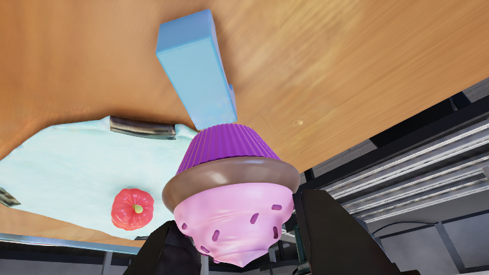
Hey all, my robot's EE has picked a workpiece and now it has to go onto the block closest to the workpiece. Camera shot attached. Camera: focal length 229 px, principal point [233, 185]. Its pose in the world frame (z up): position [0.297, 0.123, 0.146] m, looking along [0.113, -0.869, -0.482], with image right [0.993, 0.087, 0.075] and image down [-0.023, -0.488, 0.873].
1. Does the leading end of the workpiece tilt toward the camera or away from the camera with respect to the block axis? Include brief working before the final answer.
If it were straight, the workpiece would be seen about 50° from end-on
It's seen about 57° from end-on
Its tail end leans 57 - 50 = 7° away from the camera, so its leading end points toward the camera
Final answer: toward

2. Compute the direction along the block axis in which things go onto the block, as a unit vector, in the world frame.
[0.00, 0.00, -1.00]

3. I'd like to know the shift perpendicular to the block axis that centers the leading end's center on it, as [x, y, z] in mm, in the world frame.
[-9.3, -16.1, 0.0]

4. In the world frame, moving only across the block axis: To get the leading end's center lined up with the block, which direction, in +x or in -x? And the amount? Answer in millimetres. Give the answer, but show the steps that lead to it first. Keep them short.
Move right ≈ -9.9 mm, along [1.00, 0.04, 0.00]
Move away from the camera ≈ 15.8 mm, along [0.04, -1.00, 0.00]
x: -9.9 × 1.0 + 15.8 × 0.04 = -9.3 mm
Final answer: 9.3 mm -x

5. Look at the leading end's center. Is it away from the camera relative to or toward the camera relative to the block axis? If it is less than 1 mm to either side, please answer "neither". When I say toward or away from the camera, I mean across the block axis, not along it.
toward

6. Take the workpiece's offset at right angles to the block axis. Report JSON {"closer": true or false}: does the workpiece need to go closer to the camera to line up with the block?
{"closer": false}

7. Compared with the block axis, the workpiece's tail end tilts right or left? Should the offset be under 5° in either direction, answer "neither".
neither

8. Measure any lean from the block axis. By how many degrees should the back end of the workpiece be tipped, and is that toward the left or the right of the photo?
4°, toward the left.

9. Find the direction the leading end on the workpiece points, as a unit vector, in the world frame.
[-0.07, 0.10, -0.99]

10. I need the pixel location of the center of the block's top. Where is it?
[203, 93]

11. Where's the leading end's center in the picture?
[224, 143]

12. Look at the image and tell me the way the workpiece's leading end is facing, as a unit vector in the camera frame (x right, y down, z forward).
[-0.14, -0.91, 0.38]

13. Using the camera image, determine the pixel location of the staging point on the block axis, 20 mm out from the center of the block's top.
[203, 117]

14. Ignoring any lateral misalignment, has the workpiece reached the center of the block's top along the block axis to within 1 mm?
no

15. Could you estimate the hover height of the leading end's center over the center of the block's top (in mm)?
51.7

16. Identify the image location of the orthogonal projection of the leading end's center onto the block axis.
[204, 164]

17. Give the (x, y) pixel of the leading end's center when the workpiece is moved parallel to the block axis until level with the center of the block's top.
[219, 69]
